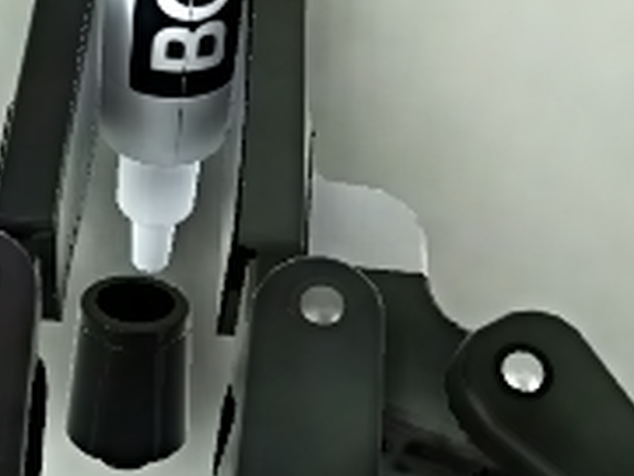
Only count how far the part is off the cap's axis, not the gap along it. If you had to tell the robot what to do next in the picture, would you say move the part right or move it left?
I'd say move it left.
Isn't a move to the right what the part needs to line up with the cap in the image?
No
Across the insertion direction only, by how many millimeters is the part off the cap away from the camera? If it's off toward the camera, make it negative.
+6 mm
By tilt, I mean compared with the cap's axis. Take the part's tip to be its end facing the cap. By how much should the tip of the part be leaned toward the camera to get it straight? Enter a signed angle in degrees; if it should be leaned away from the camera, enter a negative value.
13°
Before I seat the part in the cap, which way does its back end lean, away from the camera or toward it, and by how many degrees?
Toward the camera, by 13 degrees.
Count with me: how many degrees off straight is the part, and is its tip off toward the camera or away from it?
13 degrees, away from the camera.
